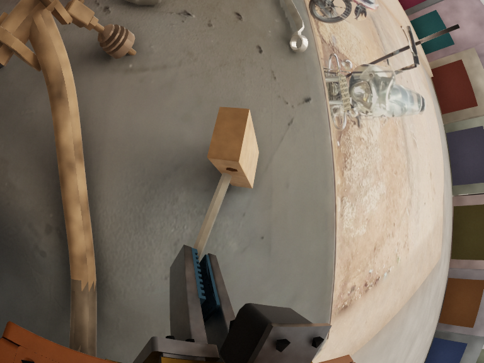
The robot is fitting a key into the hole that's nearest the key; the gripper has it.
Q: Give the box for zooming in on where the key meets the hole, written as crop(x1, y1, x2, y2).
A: crop(160, 130, 260, 230)
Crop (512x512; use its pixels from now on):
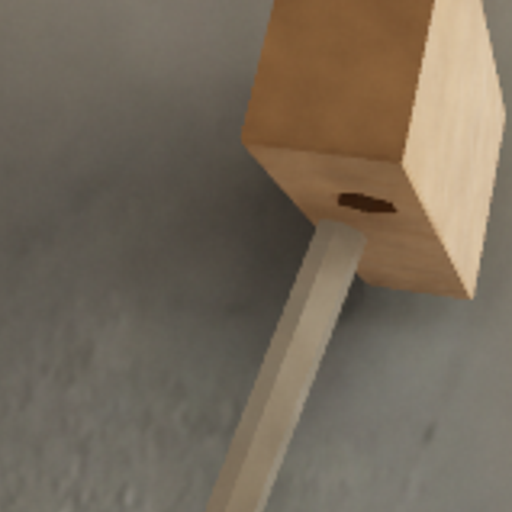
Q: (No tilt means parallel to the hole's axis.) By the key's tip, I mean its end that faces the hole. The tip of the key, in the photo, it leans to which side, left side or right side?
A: right
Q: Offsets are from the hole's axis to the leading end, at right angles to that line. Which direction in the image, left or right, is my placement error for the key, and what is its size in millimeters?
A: Left, 1.9 mm
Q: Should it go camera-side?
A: Yes.
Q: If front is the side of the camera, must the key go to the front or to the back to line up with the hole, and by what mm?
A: To the front, 9.0 mm.
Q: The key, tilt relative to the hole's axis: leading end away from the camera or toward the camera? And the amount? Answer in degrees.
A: away, 1°
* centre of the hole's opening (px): (364, 203)
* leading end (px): (343, 229)
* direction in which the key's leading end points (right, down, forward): [0.34, -0.91, 0.23]
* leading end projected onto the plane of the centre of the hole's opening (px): (346, 216)
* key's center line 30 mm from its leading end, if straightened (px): (299, 449)
